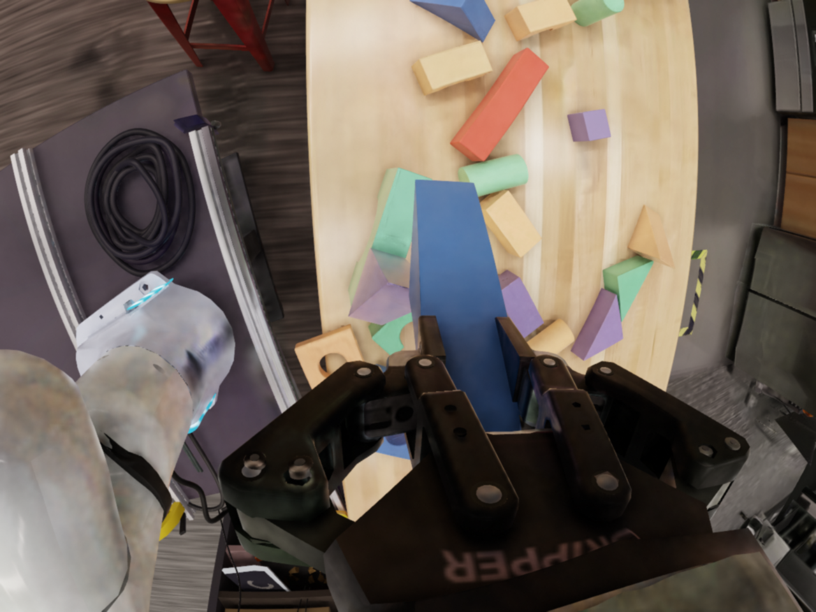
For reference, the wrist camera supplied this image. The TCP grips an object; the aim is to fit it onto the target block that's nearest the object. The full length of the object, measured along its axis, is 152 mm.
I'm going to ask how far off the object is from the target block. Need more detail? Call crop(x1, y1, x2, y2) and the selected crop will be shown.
crop(210, 70, 660, 520)
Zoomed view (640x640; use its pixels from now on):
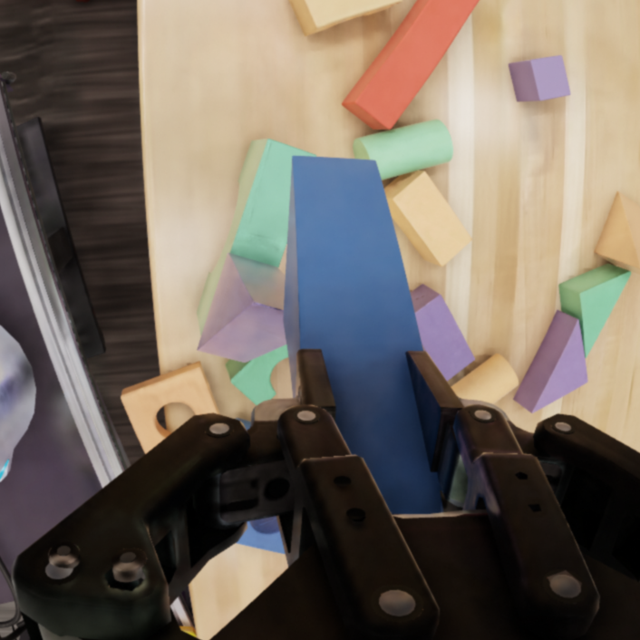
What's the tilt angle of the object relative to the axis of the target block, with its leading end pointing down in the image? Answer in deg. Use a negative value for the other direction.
-3
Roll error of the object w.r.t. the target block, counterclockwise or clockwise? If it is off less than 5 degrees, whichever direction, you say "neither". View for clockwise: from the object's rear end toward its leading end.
Counterclockwise
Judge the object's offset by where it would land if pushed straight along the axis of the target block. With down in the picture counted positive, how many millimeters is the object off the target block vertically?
2.7 mm
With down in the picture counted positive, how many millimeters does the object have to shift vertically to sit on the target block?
-2.7 mm
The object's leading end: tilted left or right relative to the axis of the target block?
Right
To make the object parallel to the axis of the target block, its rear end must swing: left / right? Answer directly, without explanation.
Right
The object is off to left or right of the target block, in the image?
Left
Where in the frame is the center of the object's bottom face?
(328, 242)
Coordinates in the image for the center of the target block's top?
(273, 203)
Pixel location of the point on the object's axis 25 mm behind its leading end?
(335, 255)
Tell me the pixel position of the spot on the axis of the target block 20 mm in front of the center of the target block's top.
(279, 206)
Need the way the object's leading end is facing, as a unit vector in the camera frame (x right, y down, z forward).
[-0.04, -0.36, 0.93]
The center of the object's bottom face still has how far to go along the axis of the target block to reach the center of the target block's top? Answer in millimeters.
Unclear from nearly end-on: about 137 to 179 mm. A side view would settle it.
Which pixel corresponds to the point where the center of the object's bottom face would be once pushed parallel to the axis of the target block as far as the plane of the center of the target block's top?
(267, 207)
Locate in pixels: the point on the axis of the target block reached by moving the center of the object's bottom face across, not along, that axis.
(337, 236)
